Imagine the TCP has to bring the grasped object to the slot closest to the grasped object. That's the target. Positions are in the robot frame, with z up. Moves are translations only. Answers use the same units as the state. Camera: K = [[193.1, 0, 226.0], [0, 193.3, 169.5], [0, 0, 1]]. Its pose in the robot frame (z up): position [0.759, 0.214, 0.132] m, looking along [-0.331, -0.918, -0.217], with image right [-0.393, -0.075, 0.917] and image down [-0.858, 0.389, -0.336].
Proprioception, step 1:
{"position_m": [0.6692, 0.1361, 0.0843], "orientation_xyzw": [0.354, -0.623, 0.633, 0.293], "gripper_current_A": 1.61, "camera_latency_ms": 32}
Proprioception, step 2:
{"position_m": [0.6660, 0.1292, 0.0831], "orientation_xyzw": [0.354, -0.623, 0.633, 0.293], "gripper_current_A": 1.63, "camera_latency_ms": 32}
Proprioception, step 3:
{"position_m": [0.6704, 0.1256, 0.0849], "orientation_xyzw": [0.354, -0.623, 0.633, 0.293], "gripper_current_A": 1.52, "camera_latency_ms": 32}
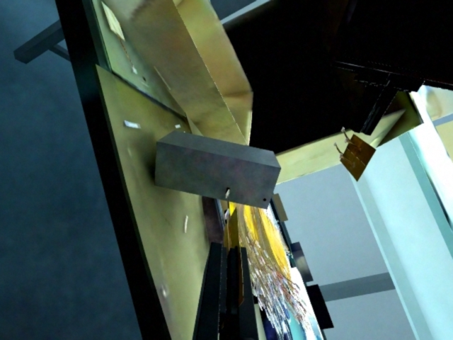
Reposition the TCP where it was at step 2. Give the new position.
[0.6660, 0.1292, 0.0831]

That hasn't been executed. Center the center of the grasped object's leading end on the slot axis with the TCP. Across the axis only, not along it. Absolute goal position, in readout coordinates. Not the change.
[0.6701, 0.1256, 0.0849]
